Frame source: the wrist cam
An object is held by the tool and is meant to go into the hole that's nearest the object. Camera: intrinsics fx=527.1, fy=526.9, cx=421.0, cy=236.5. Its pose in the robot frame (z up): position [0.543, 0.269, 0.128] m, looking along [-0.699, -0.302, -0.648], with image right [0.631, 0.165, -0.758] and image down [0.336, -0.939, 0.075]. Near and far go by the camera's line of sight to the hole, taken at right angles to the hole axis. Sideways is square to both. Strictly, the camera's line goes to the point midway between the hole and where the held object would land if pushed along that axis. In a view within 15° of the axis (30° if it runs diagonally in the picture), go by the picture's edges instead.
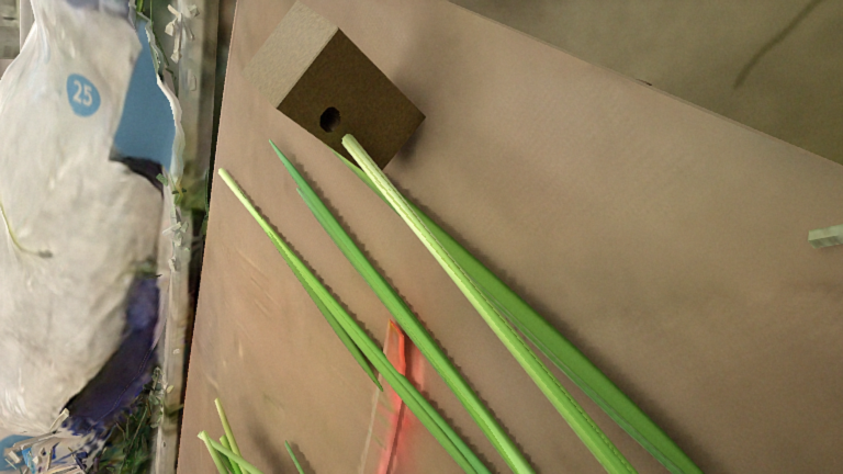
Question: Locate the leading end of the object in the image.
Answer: (346, 138)

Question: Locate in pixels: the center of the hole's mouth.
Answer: (330, 119)

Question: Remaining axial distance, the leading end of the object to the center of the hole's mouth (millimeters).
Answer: 1.0 mm

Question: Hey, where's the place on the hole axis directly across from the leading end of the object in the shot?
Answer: (331, 121)

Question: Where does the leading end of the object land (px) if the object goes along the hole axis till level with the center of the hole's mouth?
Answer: (345, 137)

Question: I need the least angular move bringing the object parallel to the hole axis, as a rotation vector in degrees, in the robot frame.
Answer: [1, 5, 3]

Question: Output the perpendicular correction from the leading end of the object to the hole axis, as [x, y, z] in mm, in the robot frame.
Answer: [1.4, 5.6, 7.1]

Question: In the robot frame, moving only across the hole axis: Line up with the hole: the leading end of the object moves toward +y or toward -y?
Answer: +y

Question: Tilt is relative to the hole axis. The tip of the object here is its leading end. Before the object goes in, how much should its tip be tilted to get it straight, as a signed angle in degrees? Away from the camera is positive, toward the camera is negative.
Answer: -2.5°

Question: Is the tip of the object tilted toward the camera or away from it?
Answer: away

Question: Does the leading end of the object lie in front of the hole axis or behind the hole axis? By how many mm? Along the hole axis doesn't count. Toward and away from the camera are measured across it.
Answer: behind, 9.1 mm

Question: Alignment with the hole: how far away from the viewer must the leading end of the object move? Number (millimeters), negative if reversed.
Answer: -9.1

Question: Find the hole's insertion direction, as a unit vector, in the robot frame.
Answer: [-0.97, 0.25, 0.00]
